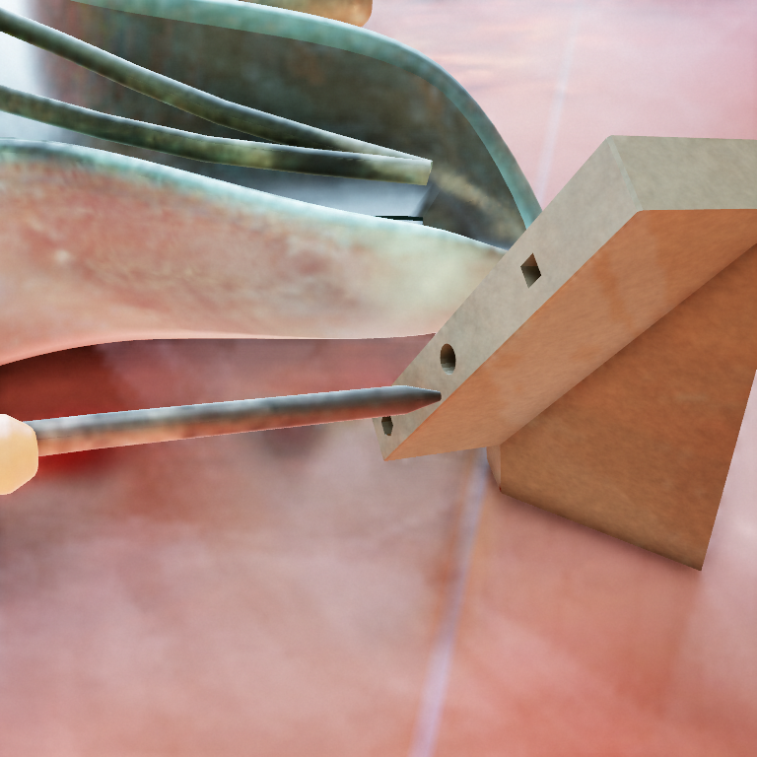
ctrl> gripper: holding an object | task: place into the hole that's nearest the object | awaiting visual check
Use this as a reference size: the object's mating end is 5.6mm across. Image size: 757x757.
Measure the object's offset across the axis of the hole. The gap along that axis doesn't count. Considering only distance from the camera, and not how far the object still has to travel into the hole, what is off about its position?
It is too close to the camera
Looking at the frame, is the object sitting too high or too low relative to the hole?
Too low
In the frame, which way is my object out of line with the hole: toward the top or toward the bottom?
bottom
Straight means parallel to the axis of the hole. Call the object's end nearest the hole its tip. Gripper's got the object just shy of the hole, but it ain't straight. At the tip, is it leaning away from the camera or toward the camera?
Away
